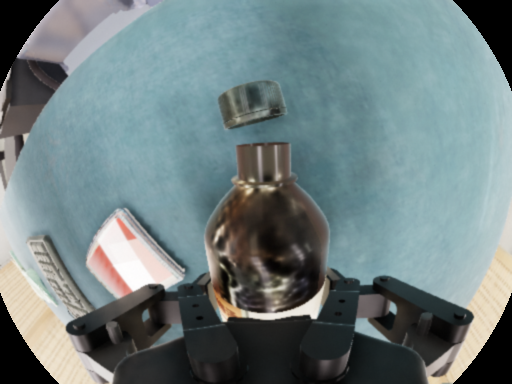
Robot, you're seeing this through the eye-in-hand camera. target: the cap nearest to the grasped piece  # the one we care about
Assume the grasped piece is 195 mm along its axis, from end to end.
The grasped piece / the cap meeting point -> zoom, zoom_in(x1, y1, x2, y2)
zoom_in(100, 70, 320, 290)
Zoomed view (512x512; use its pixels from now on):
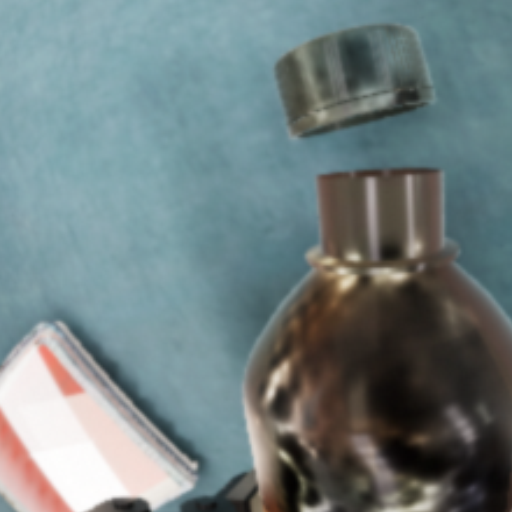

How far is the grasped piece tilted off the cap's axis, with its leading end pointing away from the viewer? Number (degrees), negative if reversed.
0

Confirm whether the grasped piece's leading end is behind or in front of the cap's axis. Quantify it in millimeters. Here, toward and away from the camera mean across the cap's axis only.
Hard to tell from this view: somewhere between 24.0 mm in front and 5.0 mm behind. I'd look again from closer, or from another side.

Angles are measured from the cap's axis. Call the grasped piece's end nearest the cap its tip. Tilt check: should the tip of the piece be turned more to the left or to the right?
left

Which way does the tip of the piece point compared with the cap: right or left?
Right

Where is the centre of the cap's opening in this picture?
[363, 119]

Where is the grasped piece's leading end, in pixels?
[378, 172]

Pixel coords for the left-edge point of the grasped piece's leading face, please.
[315, 176]

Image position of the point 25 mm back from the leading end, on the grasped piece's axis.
[384, 293]

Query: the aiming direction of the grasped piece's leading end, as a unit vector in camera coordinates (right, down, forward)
[-0.06, -0.95, -0.30]

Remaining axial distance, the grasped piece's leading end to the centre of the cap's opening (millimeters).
11.0 mm

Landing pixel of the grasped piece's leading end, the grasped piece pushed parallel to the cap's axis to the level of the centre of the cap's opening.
[364, 118]
